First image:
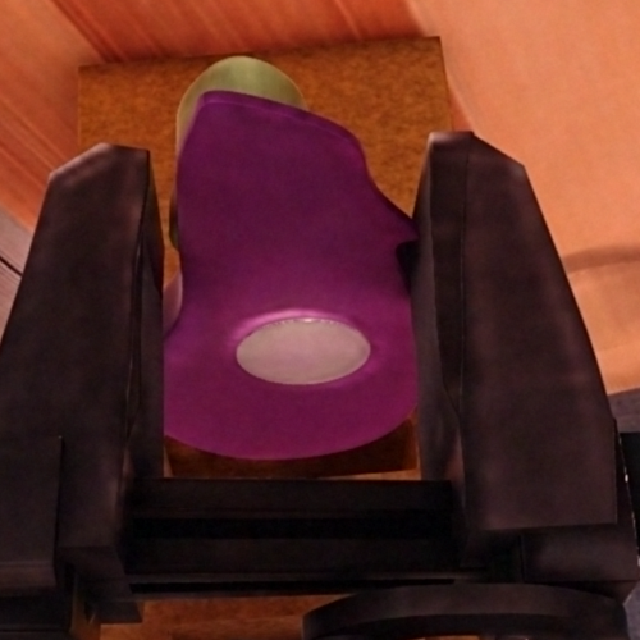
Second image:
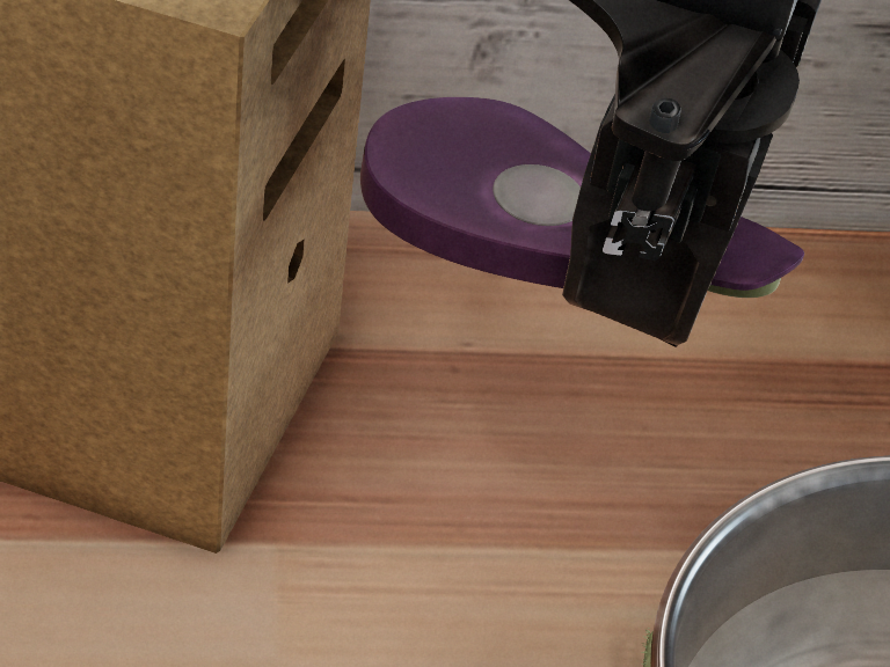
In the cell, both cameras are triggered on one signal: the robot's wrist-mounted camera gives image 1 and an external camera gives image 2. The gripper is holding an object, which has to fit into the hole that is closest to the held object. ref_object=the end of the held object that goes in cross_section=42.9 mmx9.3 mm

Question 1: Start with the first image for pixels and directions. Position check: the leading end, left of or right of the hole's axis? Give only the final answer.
Left
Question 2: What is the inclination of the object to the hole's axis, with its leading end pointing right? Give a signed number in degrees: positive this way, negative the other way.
1
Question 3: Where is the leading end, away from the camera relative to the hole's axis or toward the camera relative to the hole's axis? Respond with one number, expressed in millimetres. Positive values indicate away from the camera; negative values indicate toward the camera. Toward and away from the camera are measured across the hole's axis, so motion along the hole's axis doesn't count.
-2
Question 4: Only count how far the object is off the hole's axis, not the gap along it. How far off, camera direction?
2 mm too close to the camera.
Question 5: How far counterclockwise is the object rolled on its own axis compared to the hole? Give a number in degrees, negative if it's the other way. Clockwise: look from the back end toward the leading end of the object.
-2
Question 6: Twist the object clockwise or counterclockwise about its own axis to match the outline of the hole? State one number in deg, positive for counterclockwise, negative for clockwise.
2
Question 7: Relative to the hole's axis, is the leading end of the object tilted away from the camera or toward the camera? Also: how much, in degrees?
Toward, 1 deg
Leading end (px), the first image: [282, 436]
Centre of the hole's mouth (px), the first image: [287, 452]
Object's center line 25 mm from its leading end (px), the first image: [275, 366]
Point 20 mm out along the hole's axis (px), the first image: [284, 404]
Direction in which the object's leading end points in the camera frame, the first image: [0.08, 0.44, 0.89]
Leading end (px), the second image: [367, 144]
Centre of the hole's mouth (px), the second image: [305, 138]
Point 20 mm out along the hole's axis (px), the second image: [399, 166]
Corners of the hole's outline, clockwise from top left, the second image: [345, 55], [341, 94], [262, 225], [264, 185]
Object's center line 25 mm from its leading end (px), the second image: [487, 181]
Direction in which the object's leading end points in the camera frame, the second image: [-0.95, -0.30, 0.14]
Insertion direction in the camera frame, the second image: [-0.94, -0.29, 0.16]
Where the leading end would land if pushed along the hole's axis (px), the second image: [307, 126]
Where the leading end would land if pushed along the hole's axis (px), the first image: [284, 464]
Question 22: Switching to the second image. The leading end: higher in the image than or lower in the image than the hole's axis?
Higher
